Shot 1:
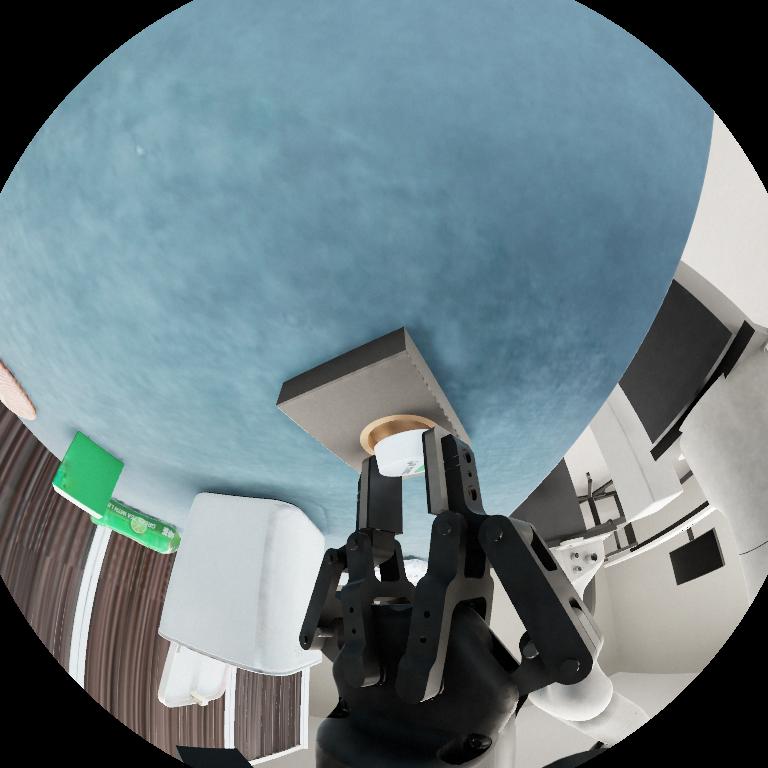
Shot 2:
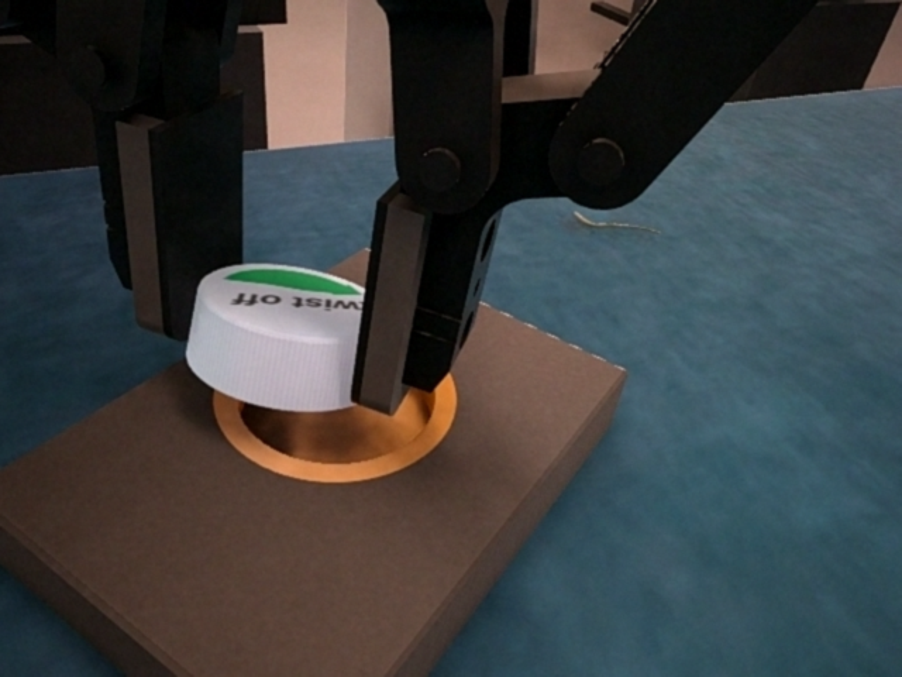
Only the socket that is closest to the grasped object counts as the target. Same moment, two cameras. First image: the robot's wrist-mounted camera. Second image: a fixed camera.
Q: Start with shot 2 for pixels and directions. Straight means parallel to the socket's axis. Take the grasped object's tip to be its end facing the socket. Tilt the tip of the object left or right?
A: Right
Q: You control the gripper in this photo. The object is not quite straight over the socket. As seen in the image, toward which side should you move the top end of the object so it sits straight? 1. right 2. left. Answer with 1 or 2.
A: 2
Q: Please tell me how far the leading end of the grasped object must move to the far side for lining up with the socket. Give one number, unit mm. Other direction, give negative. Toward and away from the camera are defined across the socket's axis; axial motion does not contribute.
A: 0.5
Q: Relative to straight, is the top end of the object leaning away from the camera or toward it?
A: It leans 14 degrees away from the camera.
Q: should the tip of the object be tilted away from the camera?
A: yes
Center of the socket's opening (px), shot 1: [401, 440]
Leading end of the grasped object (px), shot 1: [408, 442]
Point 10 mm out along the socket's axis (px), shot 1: [402, 457]
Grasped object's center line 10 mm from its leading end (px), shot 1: [412, 462]
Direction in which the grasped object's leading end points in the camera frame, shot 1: [-0.17, -0.85, 0.50]
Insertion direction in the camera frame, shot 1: [0.00, -0.71, 0.70]
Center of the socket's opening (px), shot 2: [337, 390]
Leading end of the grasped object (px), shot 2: [286, 363]
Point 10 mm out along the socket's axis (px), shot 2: [338, 347]
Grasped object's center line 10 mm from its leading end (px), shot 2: [296, 310]
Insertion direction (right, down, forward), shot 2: [-0.11, 0.78, 0.61]
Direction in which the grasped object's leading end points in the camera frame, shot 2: [-0.24, 0.90, 0.37]
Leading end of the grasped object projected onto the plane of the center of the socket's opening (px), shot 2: [287, 393]
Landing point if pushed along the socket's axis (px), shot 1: [407, 431]
